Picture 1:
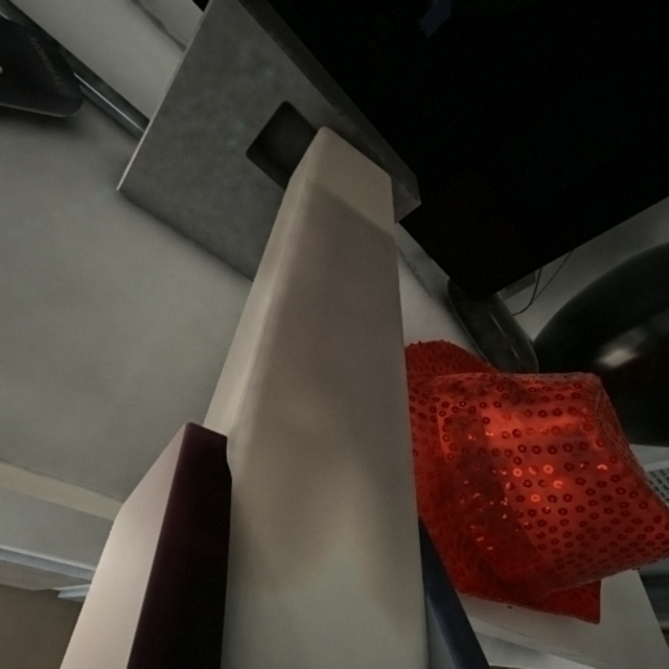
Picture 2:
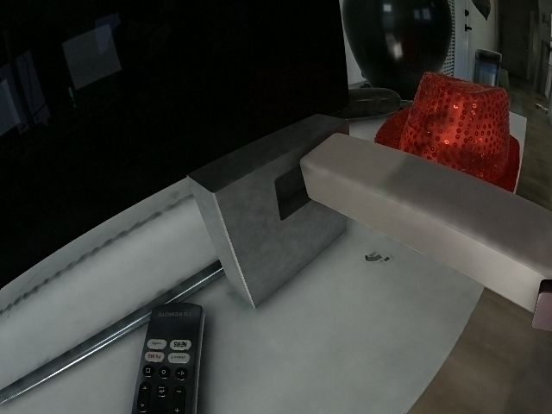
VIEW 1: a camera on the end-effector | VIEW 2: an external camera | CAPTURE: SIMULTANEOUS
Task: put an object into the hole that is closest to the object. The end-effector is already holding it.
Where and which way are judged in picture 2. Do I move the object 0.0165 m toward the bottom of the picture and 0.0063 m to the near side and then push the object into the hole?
No. Roll the object 10° clockwise, as seen from its tail end. Then make that move, and push it straight in.
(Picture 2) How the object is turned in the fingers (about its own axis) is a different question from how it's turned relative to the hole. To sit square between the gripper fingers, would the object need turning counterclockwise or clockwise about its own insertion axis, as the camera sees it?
Clockwise
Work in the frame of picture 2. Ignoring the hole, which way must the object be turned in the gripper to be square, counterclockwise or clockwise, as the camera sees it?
It must be turned clockwise in the gripper.
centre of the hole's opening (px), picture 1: (299, 162)
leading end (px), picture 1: (340, 176)
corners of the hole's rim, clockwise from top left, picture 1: (285, 97), (354, 170), (310, 213), (243, 154)
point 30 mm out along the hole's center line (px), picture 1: (287, 198)
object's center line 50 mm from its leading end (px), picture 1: (329, 245)
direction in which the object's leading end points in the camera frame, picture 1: [0.08, -0.73, 0.67]
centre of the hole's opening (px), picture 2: (300, 186)
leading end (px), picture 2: (320, 163)
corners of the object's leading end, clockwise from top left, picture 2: (297, 160), (334, 131), (339, 166), (306, 196)
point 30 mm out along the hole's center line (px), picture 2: (344, 206)
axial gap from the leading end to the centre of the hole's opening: 0.0023 m
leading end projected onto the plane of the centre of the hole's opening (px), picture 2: (317, 162)
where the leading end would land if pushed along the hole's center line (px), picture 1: (341, 174)
